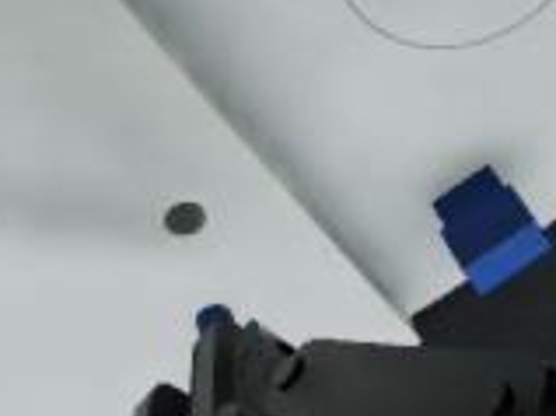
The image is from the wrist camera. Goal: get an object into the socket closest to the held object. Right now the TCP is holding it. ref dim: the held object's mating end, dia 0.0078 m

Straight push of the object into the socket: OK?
Not yet. Move the object 10.0 mm towards the camera. Then guide it straight in.
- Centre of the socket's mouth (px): [185, 219]
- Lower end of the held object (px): [213, 316]
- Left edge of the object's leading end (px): [194, 321]
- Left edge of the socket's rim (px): [165, 225]
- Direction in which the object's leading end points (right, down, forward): [-0.23, -0.47, 0.85]
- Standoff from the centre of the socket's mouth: 20.0 mm
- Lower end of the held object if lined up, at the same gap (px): [202, 282]
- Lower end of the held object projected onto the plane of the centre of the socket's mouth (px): [196, 253]
